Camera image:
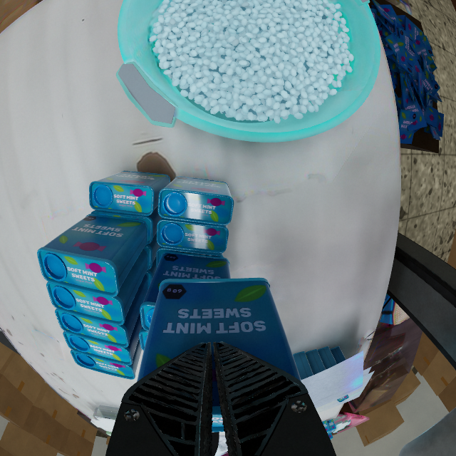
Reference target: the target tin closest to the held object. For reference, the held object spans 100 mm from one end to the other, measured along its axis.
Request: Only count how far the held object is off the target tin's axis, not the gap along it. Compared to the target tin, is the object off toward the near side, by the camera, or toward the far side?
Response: Toward the far side, 5.8 mm.

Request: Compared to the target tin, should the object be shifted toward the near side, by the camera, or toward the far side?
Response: Toward the near side, 5.8 mm.

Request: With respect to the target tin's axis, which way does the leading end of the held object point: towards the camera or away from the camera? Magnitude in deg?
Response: 3 deg towards

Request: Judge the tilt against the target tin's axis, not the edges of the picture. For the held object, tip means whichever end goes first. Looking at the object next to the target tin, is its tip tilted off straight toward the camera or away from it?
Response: Its tip is tilted off toward the camera.

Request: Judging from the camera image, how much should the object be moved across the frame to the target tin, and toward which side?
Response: 24.8 mm toward the left

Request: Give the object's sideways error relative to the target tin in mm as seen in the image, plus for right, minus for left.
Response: +24.8 mm

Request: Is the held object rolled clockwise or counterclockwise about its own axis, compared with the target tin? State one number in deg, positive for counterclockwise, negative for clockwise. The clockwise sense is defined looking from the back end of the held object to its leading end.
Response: 8

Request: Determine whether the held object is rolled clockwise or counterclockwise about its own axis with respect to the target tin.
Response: Counterclockwise

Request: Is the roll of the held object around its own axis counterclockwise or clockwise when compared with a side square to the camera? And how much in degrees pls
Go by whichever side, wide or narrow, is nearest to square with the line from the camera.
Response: 1 deg clockwise
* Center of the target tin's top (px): [191, 237]
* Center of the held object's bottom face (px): [214, 296]
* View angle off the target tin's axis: 24 deg

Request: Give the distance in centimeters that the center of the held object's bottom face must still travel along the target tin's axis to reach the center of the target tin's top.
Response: Unclear at this size: roughly 9.70 to 12.40 cm. A closer look would help.
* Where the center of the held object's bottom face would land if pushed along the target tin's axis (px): [212, 243]
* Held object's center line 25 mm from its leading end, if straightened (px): [215, 318]
